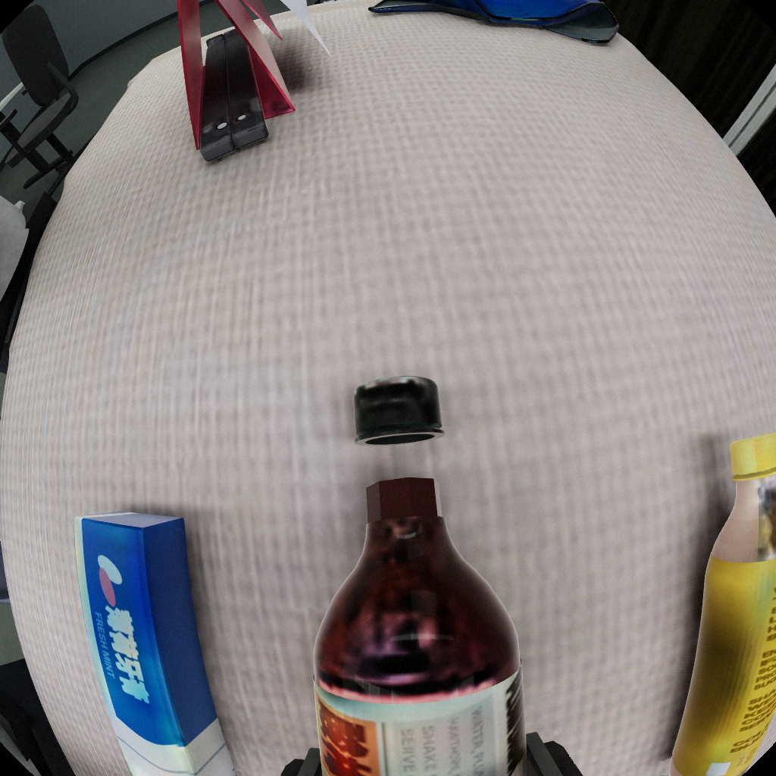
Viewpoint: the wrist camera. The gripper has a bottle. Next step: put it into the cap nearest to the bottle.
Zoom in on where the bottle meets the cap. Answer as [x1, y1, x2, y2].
[240, 390, 580, 730]
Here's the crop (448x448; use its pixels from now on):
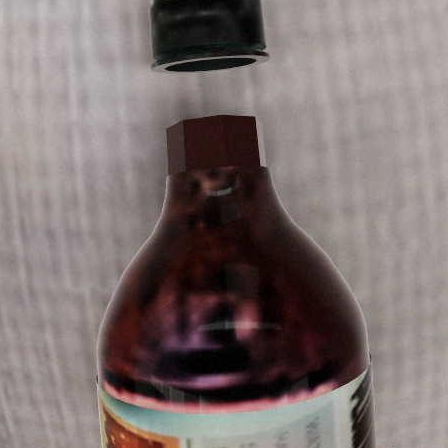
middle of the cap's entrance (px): (210, 65)
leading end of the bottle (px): (214, 126)
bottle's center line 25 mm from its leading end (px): (222, 226)
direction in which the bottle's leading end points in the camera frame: [-0.07, -0.87, 0.48]
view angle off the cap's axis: 83°
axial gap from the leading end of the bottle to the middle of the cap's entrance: 15.2 mm
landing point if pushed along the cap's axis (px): (209, 66)
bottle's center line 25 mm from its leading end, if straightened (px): (223, 224)
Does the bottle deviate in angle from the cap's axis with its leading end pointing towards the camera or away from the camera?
away
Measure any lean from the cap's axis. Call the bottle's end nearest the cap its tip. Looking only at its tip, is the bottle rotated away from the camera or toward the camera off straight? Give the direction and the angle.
Away from the camera, 14°
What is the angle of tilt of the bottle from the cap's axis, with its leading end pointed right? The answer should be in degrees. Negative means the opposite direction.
0
